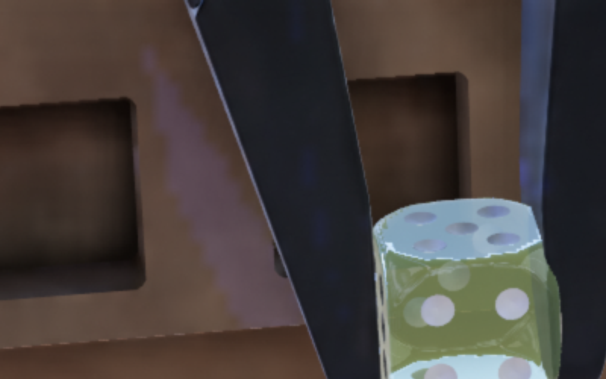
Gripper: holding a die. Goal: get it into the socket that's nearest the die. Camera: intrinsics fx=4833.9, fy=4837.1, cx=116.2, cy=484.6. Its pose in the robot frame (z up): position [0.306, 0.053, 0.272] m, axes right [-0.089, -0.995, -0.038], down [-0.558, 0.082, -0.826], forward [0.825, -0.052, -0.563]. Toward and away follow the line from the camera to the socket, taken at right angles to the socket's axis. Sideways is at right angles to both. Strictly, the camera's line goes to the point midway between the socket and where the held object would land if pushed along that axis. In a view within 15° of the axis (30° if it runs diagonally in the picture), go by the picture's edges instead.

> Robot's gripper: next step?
Swing the die's tail end 2 deg right and 3 deg to the near side, pivoting on its leading end. Move the die 3.1 mm left. Then push it straight in.
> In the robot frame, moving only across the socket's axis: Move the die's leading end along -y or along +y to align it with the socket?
+y
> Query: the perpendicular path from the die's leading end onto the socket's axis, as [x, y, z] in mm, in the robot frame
[-0.5, 2.5, -2.3]
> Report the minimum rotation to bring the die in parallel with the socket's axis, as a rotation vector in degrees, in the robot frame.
[0, 3, 1]
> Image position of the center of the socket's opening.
(370, 175)
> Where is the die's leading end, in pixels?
(454, 275)
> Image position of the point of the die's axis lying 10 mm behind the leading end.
(470, 322)
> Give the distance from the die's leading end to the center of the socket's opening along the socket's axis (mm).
35.1
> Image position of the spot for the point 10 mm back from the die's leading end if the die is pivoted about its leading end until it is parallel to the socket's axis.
(471, 315)
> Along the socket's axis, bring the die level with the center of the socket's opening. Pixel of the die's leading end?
(397, 148)
